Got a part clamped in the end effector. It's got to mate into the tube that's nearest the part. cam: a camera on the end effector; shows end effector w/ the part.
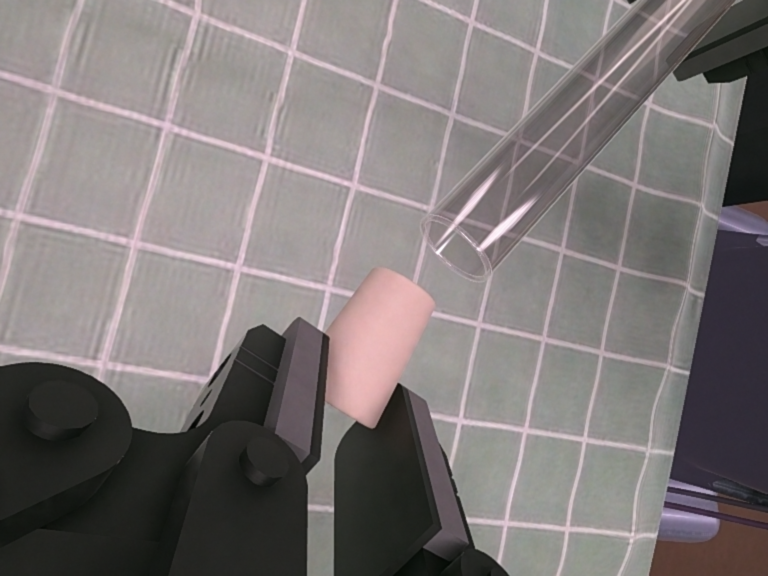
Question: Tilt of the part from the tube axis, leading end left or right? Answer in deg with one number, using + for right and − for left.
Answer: -11.4
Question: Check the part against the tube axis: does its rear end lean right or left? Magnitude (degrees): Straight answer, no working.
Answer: right, 11.4°
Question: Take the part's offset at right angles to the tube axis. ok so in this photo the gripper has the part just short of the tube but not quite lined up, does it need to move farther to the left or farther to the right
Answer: farther to the right
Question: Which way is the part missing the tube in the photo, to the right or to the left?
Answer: It's missing it to the left.
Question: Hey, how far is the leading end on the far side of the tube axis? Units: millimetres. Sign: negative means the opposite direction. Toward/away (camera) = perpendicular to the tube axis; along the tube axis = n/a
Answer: -3
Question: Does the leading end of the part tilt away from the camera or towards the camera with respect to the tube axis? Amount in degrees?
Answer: towards, 1.1°
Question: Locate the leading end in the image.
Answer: [404, 286]
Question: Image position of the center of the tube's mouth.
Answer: [452, 251]
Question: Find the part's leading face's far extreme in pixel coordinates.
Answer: [398, 293]
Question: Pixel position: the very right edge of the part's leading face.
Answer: [436, 306]
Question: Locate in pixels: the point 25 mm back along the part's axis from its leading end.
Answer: [339, 391]
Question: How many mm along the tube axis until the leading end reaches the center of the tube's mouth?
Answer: 14 mm
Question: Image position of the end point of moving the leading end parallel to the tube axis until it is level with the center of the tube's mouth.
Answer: [448, 240]
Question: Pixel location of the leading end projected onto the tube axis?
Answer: [410, 296]
